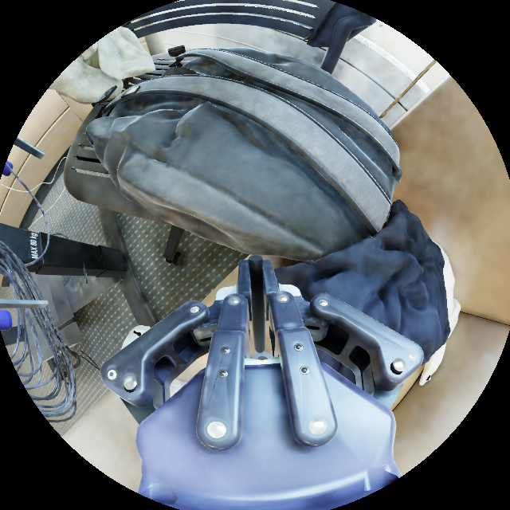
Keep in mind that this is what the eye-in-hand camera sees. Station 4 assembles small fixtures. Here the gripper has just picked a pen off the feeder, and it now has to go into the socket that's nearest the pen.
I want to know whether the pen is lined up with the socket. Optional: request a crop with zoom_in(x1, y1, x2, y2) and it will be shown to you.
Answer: zoom_in(210, 290, 310, 390)
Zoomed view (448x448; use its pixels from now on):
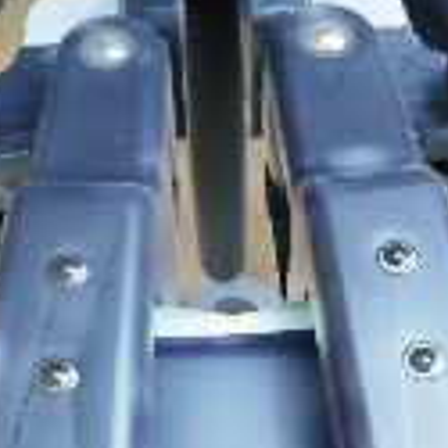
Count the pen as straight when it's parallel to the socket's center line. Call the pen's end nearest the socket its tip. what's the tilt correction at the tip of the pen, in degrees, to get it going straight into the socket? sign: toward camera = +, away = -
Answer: +3°
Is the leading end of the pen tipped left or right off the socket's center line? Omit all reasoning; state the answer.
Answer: right
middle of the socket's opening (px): [235, 317]
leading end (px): [223, 267]
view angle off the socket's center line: 36°
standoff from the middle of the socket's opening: 18.3 mm
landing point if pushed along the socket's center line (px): [214, 316]
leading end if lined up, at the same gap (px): [246, 268]
